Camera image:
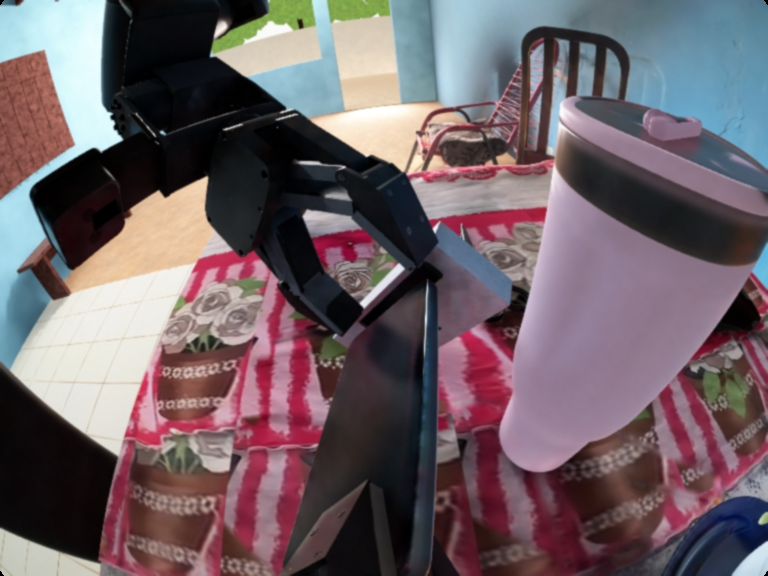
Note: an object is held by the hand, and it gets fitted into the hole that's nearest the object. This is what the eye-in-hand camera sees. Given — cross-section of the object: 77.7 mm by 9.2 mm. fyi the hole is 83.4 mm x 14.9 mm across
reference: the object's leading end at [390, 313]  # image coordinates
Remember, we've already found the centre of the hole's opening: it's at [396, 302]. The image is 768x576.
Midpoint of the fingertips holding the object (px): [367, 514]
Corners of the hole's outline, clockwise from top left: [360, 321], [422, 263], [441, 278], [376, 331]
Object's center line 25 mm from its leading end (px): [385, 338]
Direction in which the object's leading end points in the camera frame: [0.13, -0.51, 0.85]
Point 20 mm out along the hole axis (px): [386, 324]
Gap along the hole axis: 12.5 mm
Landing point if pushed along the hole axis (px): [396, 300]

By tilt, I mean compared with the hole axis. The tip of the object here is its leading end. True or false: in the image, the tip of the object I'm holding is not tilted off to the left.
False

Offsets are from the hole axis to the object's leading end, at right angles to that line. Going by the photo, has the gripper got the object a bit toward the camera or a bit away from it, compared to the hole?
A bit toward the camera, 2.3 mm.

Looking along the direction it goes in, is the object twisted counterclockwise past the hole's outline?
No.

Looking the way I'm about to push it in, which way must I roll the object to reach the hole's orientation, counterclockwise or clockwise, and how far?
Counterclockwise, 7°.

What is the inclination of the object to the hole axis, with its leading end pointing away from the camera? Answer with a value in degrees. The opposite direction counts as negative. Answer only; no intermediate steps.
17

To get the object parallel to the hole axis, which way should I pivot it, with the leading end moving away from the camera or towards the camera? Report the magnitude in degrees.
17° towards
